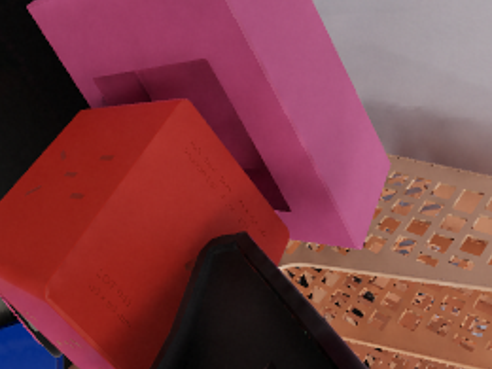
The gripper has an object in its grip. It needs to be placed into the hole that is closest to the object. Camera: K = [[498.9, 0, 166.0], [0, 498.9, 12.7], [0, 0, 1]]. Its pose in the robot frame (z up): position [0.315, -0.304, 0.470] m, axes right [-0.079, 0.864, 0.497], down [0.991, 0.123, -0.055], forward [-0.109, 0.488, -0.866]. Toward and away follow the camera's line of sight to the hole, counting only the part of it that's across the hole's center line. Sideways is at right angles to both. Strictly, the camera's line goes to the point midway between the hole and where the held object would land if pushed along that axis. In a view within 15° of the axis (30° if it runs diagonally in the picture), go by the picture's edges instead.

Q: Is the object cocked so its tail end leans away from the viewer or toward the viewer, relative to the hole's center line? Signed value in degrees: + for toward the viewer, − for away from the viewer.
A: -6.4
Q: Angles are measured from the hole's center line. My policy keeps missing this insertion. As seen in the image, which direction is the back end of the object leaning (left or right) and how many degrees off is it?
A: Right, 3.4 degrees
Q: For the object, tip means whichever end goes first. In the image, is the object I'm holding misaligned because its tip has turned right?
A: No
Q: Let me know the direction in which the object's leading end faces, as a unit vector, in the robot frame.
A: [-0.70, 0.68, -0.22]
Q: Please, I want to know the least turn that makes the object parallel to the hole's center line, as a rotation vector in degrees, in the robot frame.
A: [-2, -4, -6]
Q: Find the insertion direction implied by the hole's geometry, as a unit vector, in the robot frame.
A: [-0.61, 0.74, -0.28]
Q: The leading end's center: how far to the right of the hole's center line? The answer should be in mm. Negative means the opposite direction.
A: 4
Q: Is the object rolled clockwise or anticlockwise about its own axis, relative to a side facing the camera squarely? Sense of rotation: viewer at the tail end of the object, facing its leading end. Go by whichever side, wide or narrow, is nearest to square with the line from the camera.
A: clockwise
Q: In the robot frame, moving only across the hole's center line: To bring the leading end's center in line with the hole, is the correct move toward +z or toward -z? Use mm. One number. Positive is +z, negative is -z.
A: -2
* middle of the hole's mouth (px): (184, 140)
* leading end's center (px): (180, 164)
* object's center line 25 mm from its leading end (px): (138, 227)
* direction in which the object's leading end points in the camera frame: [0.53, -0.60, 0.60]
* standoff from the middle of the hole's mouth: 9 mm
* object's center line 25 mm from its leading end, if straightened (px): (137, 221)
